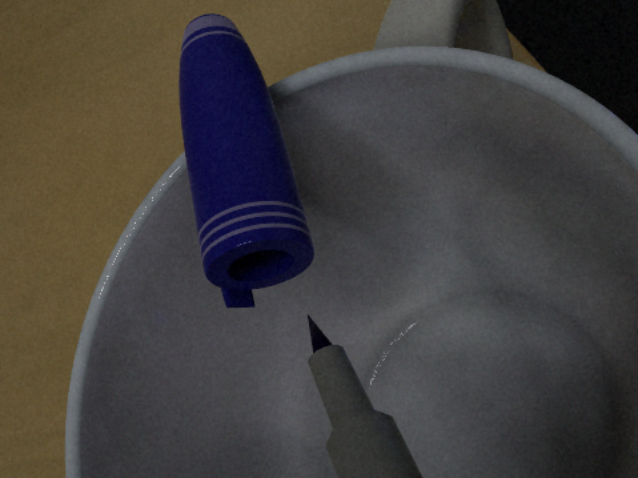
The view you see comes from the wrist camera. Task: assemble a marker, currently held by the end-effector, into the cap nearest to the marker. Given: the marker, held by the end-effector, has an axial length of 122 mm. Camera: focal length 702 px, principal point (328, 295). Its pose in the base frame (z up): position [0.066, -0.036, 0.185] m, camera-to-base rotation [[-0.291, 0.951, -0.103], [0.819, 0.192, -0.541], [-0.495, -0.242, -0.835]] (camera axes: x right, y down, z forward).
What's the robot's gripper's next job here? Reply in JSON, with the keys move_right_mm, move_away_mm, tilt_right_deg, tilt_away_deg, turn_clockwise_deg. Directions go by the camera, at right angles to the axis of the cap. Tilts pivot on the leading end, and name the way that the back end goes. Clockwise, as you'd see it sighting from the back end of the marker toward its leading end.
{"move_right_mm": -5.4, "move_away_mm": 3.8, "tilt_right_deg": -8, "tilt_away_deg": 12, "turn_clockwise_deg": 0}
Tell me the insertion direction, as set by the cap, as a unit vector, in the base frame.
[-0.83, -0.56, 0.02]
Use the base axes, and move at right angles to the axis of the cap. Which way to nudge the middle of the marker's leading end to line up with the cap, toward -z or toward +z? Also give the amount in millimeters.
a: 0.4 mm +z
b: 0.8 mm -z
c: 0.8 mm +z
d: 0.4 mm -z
b
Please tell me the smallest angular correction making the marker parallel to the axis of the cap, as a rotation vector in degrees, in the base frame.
[-4, 5, -13]
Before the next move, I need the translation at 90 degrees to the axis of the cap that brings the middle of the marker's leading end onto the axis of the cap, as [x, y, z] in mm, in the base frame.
[3.7, -5.5, -0.8]
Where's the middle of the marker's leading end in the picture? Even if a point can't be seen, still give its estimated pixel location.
(307, 313)
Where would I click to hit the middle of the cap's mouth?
(260, 266)
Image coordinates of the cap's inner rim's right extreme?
(294, 258)
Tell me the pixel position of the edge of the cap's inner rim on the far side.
(264, 279)
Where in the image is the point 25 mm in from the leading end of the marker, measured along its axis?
(372, 460)
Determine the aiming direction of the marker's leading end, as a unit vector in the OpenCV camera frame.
[-0.36, -0.76, 0.53]
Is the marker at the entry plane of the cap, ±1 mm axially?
No
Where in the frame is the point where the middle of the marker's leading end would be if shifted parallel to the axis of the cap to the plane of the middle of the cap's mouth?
(291, 248)
